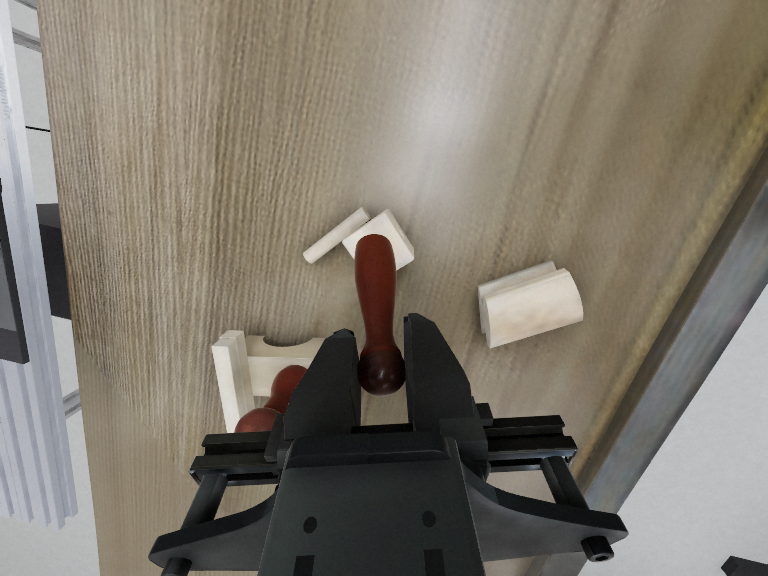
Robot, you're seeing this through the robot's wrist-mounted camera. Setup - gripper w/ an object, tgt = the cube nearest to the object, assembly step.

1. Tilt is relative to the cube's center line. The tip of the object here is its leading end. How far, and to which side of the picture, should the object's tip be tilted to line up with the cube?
8° to the right
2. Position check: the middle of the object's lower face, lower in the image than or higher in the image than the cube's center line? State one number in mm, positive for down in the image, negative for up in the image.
-6
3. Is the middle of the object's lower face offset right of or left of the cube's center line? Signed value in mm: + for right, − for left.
0
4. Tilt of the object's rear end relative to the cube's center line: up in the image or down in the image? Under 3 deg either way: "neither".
down
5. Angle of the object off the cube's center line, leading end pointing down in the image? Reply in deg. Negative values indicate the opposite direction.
-34
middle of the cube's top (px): [377, 250]
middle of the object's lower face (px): [373, 246]
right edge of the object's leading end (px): [391, 245]
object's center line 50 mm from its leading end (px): [379, 338]
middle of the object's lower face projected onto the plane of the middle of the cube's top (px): [378, 240]
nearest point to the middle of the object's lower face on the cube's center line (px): [373, 257]
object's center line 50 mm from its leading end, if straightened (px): [355, 273]
